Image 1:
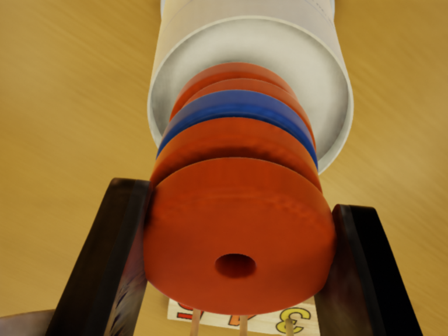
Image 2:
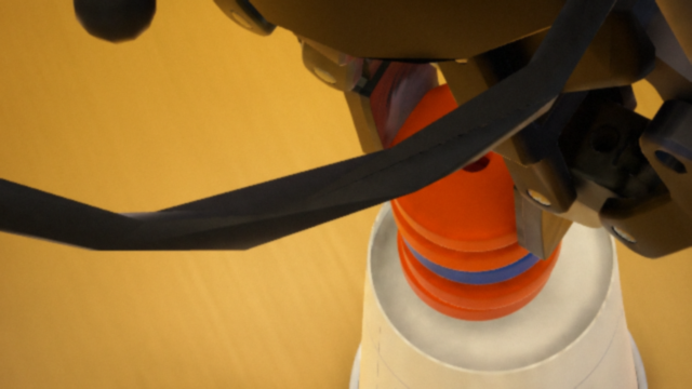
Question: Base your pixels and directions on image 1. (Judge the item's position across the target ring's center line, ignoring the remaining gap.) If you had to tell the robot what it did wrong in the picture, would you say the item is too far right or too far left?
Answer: I'd say it's too far right.
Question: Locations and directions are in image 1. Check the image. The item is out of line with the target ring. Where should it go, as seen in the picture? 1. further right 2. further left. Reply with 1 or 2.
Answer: 2
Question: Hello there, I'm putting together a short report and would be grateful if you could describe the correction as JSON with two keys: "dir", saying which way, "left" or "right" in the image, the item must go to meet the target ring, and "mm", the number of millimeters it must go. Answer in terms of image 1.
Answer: {"dir": "left", "mm": 0.6}
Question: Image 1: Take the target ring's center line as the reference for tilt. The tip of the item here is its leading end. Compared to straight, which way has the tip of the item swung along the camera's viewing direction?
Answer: Toward the camera
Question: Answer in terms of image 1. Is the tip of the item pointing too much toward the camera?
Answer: Yes
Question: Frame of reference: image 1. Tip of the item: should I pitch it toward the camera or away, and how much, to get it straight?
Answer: Away, 4°
